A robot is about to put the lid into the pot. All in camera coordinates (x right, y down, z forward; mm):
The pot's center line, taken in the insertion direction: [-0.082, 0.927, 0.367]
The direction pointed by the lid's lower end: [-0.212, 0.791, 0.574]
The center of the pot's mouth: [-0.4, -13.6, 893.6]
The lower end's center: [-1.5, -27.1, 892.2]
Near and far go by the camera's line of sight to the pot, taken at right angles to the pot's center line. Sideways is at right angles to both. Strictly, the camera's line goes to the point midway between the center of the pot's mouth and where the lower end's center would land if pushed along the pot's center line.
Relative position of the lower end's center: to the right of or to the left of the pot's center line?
left
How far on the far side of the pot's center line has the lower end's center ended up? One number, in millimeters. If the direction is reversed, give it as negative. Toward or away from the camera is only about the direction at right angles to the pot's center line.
3.6
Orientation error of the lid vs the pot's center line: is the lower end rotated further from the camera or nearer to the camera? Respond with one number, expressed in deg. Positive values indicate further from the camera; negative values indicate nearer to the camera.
14
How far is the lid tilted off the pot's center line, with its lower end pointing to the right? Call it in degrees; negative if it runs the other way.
-8
